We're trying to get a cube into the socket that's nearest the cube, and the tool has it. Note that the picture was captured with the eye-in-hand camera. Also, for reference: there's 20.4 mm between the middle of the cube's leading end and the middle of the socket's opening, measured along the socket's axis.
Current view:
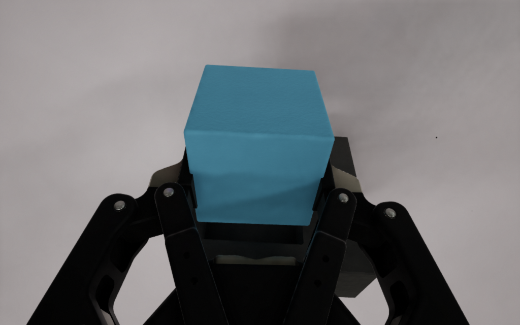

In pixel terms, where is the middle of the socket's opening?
[253, 196]
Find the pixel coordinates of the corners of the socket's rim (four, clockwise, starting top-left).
[212, 157], [298, 163], [303, 244], [197, 238]
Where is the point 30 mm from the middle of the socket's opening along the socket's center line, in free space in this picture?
[255, 168]
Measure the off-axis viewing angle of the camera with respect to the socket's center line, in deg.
34°
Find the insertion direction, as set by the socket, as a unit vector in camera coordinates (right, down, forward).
[-0.06, 0.64, 0.76]
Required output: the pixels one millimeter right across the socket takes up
1.5
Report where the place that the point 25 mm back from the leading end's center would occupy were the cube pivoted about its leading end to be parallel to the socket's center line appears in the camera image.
[256, 155]
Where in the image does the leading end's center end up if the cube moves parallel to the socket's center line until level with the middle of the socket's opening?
[253, 201]
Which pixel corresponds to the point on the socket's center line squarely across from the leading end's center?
[254, 178]
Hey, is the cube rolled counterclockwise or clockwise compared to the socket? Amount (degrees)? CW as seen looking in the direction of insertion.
Counterclockwise, 1°
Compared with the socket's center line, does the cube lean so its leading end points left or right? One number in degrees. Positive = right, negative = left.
+1
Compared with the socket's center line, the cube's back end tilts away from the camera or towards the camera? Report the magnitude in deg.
Away, 7°
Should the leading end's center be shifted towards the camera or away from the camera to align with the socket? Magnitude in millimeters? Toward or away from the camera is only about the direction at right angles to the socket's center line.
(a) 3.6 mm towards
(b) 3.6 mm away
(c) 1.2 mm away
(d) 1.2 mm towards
b
